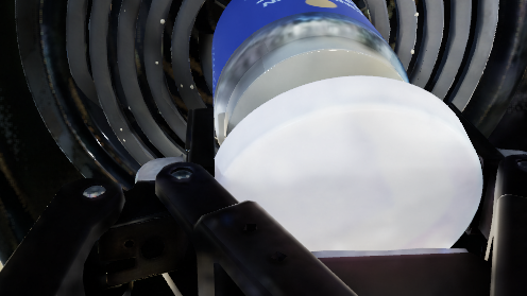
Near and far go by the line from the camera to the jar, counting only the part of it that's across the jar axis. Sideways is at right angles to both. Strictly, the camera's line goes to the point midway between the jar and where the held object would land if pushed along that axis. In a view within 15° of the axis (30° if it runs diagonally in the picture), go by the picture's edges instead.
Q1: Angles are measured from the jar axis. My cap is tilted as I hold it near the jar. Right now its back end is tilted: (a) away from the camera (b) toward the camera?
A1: a

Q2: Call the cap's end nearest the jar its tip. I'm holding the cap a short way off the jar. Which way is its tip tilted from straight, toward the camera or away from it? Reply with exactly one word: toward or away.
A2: toward

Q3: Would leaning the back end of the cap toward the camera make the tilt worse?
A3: No

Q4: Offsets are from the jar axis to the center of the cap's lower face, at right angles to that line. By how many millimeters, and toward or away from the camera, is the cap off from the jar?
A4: 3 mm toward the camera.

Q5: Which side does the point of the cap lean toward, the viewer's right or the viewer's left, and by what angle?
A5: The viewer's right, 4.3°
